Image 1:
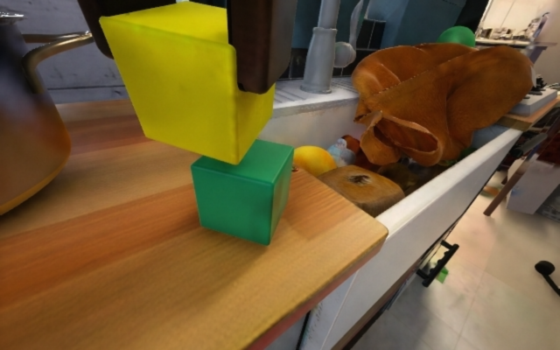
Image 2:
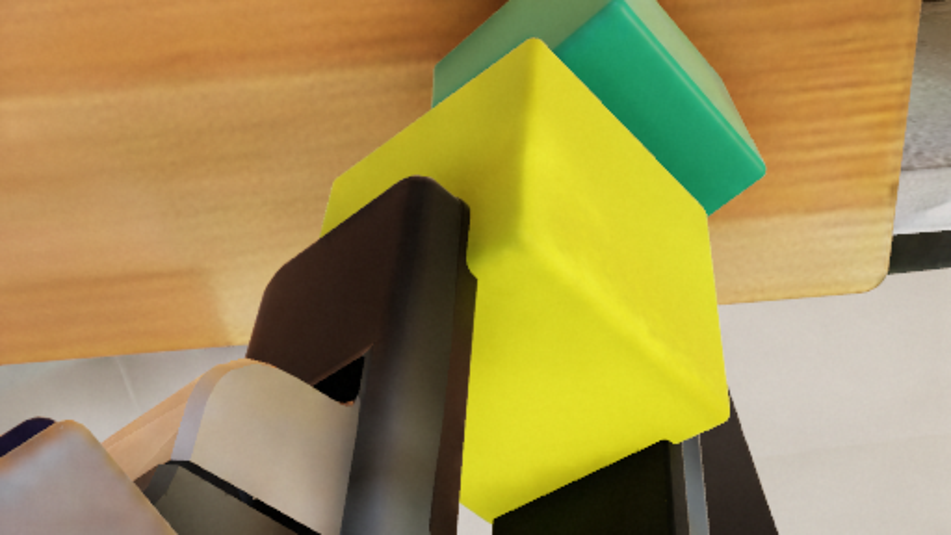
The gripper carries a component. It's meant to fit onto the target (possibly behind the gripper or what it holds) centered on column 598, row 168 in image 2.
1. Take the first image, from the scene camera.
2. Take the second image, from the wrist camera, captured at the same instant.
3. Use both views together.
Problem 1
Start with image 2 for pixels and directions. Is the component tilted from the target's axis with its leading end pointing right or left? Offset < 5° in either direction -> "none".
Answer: right
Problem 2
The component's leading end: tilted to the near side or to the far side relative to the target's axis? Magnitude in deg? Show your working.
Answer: Leading end at [519, 194]
20 mm back along its center line: [510, 328]
If it were straight, that would be at [528, 296]
The difference has a component of 31.9 px to the far side
At about 8.76 px/mm, that's 31.9 / 8.76 = 3.6 mm
Its rear end leans asin(3.6 / 20) = 10° that way, so its leading end points to the near side
So: near side, 10°
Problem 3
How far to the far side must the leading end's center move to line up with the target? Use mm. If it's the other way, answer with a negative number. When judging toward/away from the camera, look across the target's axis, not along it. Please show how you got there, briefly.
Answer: Image 2: leading end at [519, 194], target at [598, 168]
Image 1: leading end at [216, 126], target at [247, 154]
Let g be the gap along the axis, d the offset away from image 2's camera, and s the offset to the right in image 2
s ≈ -9.3 mm
In image 2 it looks 0.7 mm out along the axis: 0.47 g + 0.88 d + 0.07 s = 0.7
In image 1 it looks 9.0 mm out along the axis: 0.88 g - 0.39 d + 0.27 s = 9.0
Solving: g = 11.1 mm, d = -4.4 mm
So: 4.4
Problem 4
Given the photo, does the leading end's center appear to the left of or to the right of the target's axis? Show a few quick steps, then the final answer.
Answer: Leading end at [519, 194], target at [598, 168]
Gap along the axis ≈ 11.1 mm
Pushed straight on, it lands at [514, 148]
Its miss has a component of 79.8 px left
Scale that way ≈ 8.55 px/mm
Offset = 79.8 / 8.55 = 9.3 mm
So: left
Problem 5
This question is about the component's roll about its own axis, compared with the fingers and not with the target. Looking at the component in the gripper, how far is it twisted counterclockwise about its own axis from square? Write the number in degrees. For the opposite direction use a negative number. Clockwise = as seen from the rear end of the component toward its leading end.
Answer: -1
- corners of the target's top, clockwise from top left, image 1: [188, 164], [230, 133], [294, 145], [273, 184]
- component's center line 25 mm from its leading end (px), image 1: [205, 38]
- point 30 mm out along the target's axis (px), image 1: [247, 62]
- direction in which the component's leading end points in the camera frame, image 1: [-0.11, 0.69, 0.71]
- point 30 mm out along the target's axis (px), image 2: [632, 311]
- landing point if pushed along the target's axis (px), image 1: [218, 156]
